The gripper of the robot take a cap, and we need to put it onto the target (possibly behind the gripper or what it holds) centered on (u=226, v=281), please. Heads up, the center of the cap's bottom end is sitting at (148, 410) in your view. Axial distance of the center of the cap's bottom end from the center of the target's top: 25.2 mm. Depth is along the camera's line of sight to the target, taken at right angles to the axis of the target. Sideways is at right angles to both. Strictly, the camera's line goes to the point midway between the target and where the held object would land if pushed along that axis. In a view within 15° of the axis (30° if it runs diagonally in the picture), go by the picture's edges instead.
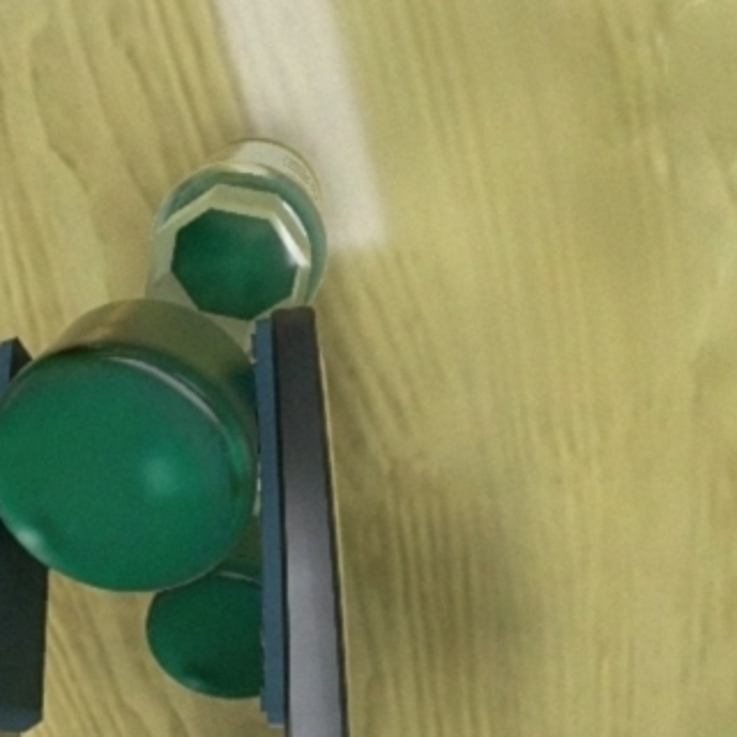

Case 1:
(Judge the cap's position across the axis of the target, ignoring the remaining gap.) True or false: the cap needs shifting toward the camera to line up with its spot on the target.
True
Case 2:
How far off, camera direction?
15.9 mm too far from the camera.
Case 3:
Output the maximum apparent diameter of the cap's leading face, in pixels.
231 px
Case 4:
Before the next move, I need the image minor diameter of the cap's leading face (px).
209 px
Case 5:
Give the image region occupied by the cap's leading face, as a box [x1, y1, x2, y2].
[36, 297, 264, 511]
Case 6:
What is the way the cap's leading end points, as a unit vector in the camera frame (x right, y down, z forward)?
[0.18, -0.33, 0.93]
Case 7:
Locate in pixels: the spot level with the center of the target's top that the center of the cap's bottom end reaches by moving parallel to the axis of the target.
(174, 354)
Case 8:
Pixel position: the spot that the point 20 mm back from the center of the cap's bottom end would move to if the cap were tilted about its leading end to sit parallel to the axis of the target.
(119, 470)
